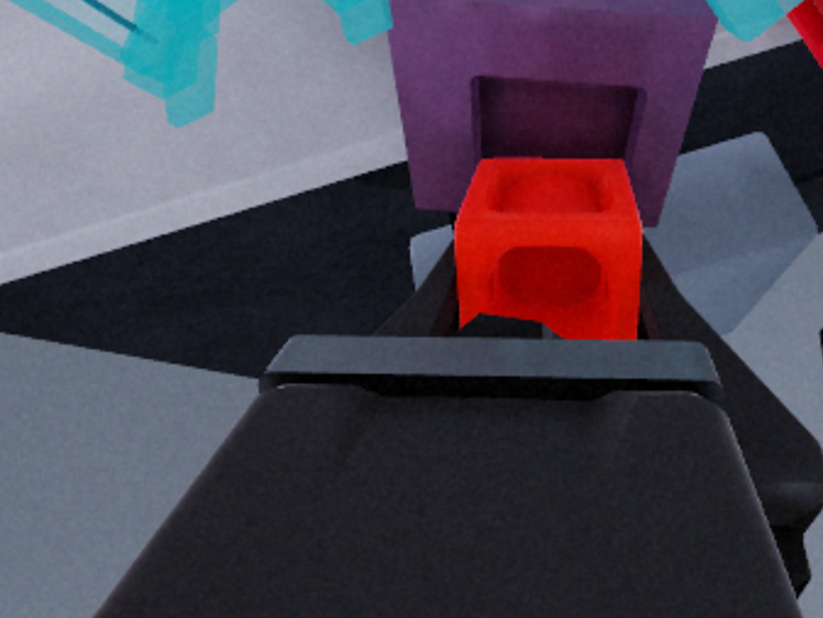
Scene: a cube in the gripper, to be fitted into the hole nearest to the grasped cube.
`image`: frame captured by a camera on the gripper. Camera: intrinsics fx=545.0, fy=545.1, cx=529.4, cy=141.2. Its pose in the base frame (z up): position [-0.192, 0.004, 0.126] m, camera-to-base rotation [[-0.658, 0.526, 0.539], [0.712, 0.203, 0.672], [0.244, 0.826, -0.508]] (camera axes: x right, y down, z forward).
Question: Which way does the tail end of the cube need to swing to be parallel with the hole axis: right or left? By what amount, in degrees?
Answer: 0°
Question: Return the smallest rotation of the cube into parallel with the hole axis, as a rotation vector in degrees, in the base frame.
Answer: [-14, 16, 7]
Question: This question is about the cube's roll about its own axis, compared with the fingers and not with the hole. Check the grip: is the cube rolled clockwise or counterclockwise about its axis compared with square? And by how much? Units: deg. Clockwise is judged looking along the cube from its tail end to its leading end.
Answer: 1° clockwise
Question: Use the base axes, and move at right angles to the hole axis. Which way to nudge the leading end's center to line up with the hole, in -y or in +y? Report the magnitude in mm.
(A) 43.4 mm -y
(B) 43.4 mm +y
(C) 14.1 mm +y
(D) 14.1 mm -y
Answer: D
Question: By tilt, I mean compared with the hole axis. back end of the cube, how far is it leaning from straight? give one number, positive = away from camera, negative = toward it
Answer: -23°
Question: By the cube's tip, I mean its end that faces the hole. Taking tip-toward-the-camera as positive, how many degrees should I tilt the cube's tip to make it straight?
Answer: 23 degrees
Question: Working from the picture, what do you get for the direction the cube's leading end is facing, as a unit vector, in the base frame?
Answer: [0.30, 0.61, -0.74]
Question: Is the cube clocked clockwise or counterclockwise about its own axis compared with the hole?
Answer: counterclockwise
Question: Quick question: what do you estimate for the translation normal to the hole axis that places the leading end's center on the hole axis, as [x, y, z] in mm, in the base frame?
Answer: [-16.9, -14.1, -6.6]
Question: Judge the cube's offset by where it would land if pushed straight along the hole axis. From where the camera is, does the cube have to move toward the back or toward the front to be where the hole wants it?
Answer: front
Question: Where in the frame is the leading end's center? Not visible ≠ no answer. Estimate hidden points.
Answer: (551, 221)
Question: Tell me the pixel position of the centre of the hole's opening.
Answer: (553, 147)
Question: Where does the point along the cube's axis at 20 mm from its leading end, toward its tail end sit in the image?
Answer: (550, 254)
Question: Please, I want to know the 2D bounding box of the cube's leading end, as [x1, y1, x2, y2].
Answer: [479, 156, 623, 282]
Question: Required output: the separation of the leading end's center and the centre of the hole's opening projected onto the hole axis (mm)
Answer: 9.7
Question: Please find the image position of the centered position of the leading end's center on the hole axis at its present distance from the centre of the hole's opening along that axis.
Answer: (551, 170)
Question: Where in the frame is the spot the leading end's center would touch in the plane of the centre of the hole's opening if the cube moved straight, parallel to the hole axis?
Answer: (552, 198)
